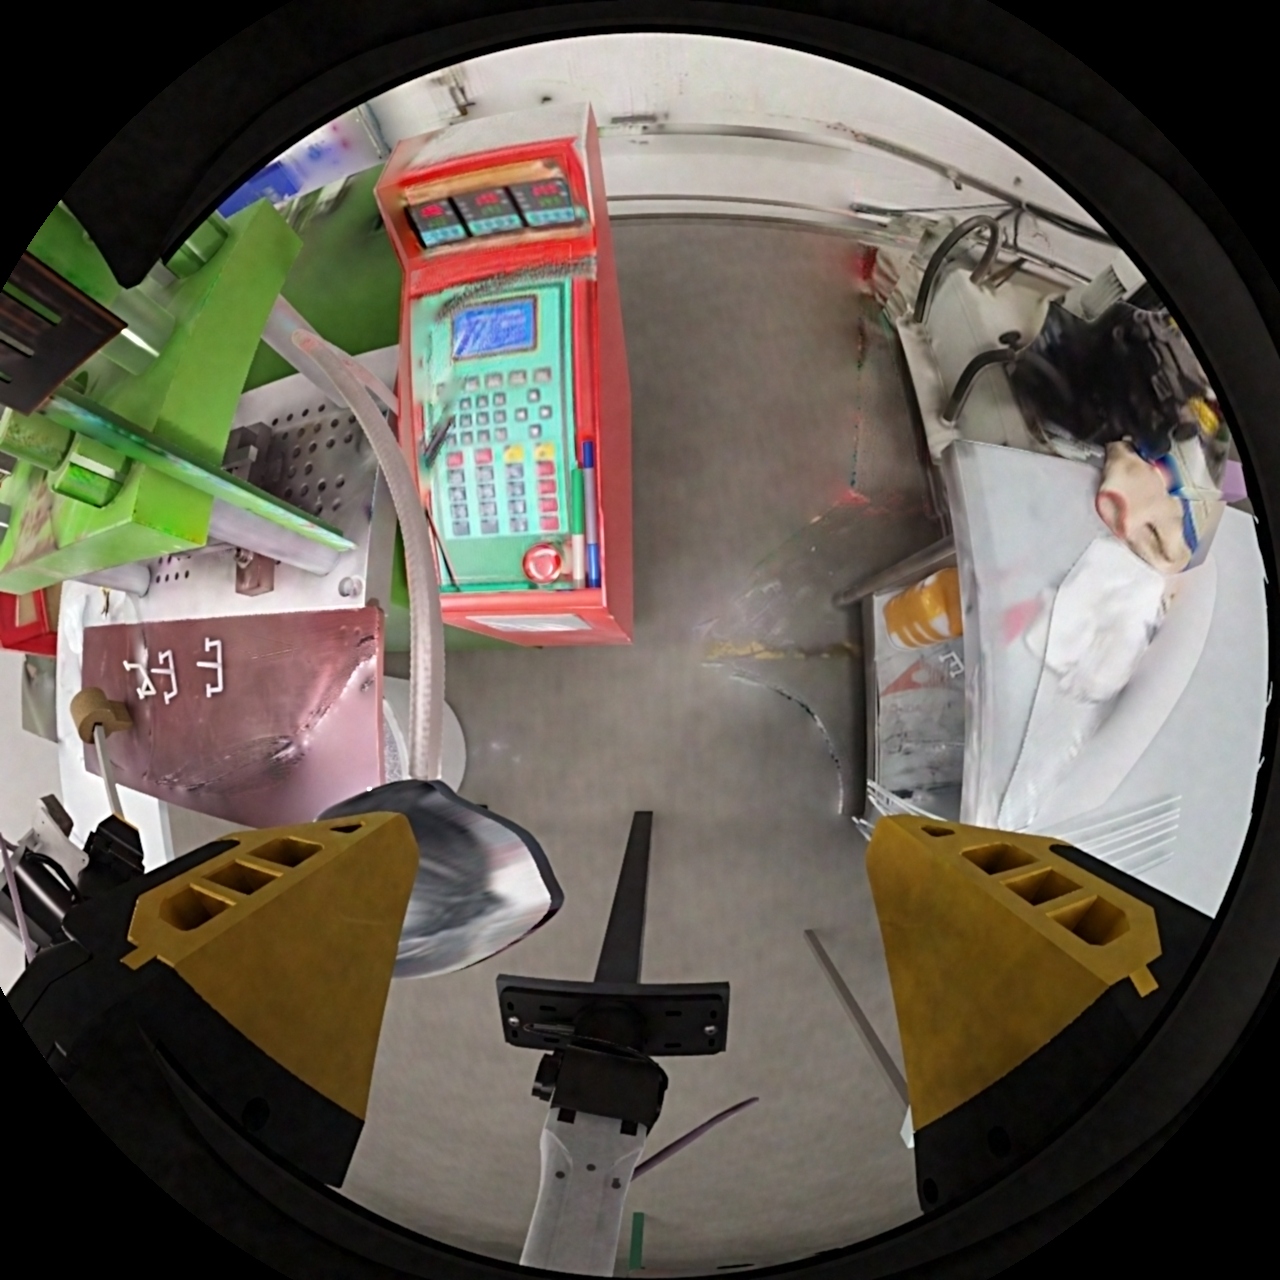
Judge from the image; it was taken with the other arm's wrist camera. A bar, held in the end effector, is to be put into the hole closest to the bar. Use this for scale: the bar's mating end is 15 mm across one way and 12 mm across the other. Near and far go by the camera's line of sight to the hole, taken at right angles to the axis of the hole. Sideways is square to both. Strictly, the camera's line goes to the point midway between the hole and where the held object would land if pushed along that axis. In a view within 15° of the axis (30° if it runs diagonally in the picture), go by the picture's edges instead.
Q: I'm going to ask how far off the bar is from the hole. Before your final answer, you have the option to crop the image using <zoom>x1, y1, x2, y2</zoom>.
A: <zoom>60, 680, 160, 780</zoom>
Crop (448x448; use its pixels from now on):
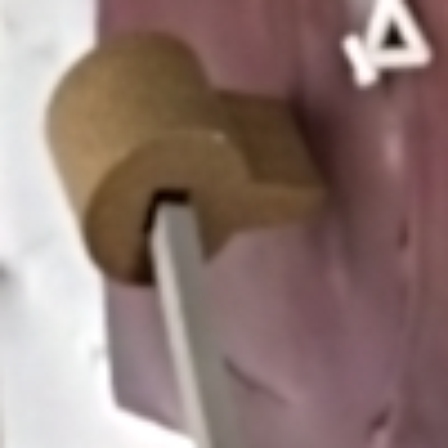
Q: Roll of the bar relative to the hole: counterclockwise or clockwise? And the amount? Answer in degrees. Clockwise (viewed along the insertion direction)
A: Hard to tell from this view: somewhere between 15° clockwise and 17° counterclockwise. I'd look again from closer, or from another side.
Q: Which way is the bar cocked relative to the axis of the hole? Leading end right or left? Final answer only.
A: right
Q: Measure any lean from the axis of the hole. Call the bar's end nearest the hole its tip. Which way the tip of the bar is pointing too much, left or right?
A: It points too much to the right.
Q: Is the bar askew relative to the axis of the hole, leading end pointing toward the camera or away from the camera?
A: away
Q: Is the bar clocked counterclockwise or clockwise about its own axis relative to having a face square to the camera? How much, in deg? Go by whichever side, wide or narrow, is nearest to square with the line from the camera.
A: Hard to tell from this view: somewhere between 45° clockwise and 13° clockwise. I'd look again from closer, or from another side.
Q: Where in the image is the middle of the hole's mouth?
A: (167, 211)
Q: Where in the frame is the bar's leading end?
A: (172, 223)
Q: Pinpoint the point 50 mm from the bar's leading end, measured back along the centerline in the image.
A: (196, 347)
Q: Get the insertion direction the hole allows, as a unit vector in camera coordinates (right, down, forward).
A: [-0.78, -0.62, 0.09]
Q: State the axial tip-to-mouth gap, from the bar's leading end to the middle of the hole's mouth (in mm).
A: 5.3 mm
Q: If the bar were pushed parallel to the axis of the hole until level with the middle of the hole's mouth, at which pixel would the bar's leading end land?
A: (166, 210)
